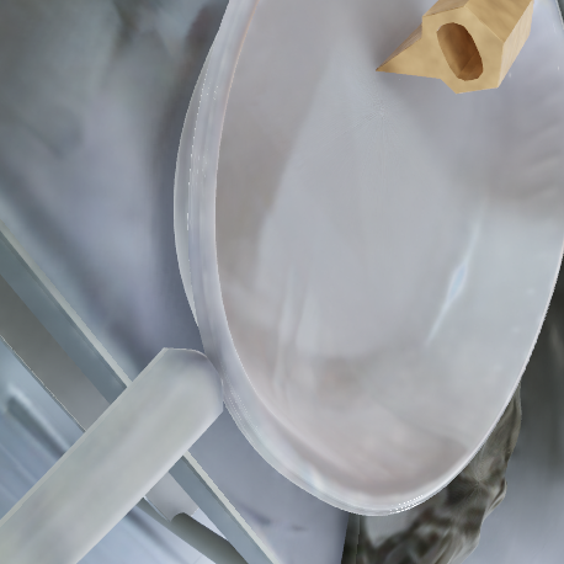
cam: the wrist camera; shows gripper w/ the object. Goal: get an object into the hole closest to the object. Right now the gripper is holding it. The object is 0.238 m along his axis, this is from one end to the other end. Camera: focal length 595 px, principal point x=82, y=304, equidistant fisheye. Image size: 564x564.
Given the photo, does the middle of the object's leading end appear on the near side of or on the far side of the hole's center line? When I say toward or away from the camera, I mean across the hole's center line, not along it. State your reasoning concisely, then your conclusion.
Leading end at x=206, y=366, hole at x=460, y=51
Gap along the axis ≈ 173.9 mm
Pushed straight in, it lands at x=469, y=53
Its miss has a component of 4.5 px to the near side
Scale that way ≈ 1.96 px/mm
Offset = 4.5 / 1.96 = 2.3 mm
So: Near side
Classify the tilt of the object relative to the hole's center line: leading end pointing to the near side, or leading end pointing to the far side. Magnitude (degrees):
1° to the far side
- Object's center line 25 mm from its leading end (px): x=136, y=441
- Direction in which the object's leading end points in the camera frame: [0.70, -0.66, 0.28]
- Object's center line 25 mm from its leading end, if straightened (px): x=135, y=440
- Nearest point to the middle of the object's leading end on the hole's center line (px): x=194, y=359
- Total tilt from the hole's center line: 1°
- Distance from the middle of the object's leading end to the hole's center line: 4.1 mm
